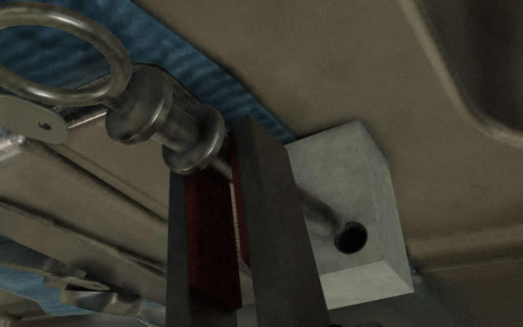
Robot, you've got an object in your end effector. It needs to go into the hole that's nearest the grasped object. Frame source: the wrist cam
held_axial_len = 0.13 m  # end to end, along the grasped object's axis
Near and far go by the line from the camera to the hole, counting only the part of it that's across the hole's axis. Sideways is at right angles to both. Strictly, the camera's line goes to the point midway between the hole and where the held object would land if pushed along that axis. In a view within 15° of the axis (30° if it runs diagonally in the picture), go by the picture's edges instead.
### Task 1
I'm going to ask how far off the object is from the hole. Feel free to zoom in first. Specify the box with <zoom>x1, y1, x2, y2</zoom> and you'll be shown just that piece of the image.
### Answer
<zoom>280, 190, 390, 300</zoom>
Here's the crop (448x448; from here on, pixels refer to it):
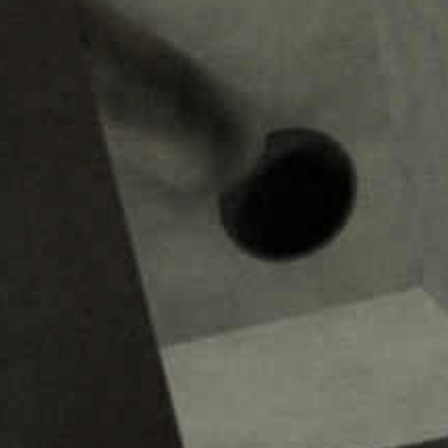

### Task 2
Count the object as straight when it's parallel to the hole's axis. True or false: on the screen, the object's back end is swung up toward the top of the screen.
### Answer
False

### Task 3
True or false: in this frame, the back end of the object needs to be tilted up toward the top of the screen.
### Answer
True

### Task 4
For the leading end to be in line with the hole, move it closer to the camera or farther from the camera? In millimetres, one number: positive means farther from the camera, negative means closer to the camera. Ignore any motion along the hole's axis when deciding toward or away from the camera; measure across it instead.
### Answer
-5.1

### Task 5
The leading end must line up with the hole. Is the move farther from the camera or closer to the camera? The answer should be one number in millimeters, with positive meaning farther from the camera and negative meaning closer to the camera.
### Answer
-5.1
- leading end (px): (220, 144)
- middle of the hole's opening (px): (286, 194)
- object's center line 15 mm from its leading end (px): (136, 94)
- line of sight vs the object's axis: 32 degrees
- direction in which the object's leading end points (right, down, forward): [0.56, 0.36, 0.75]
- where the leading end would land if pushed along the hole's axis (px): (242, 165)
